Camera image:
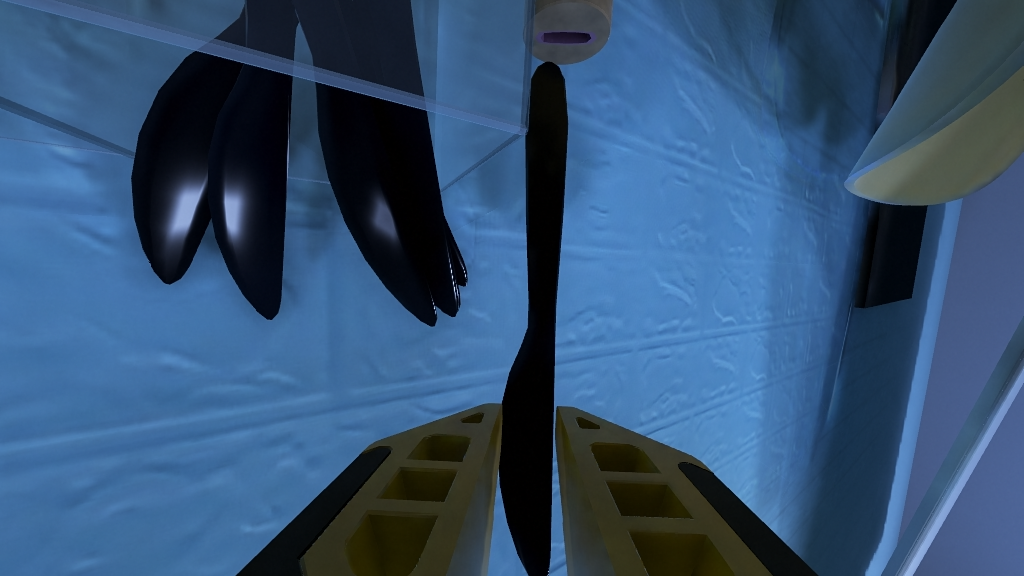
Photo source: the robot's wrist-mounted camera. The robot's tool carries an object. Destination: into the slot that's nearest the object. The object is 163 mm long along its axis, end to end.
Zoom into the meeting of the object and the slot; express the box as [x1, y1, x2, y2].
[420, 20, 640, 240]
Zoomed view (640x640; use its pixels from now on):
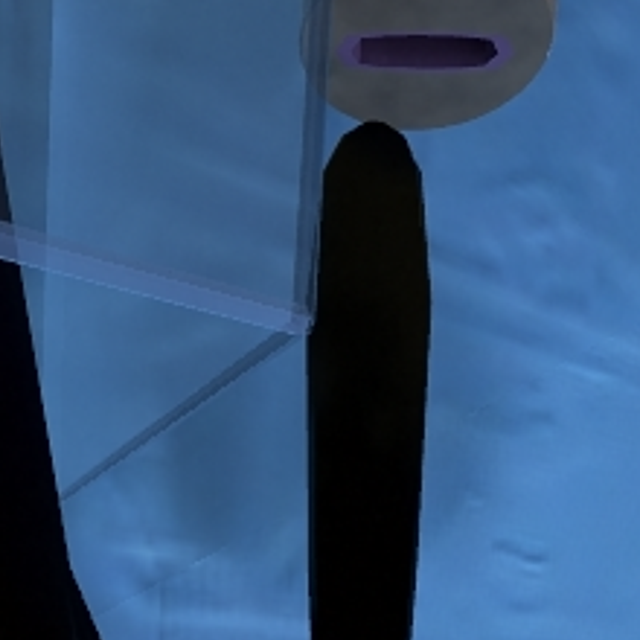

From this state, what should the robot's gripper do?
Swing the object's tail end 9° away from the camera, pivoting on its leading end. Shift the object 5 mm right. Then slide it straight in.
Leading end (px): (374, 130)
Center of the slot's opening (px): (424, 52)
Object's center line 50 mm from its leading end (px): (351, 566)
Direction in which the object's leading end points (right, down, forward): [0.06, -1.00, 0.05]
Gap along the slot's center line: 8 mm
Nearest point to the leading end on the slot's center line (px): (420, 126)
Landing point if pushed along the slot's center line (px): (378, 56)
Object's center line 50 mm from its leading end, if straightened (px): (351, 580)
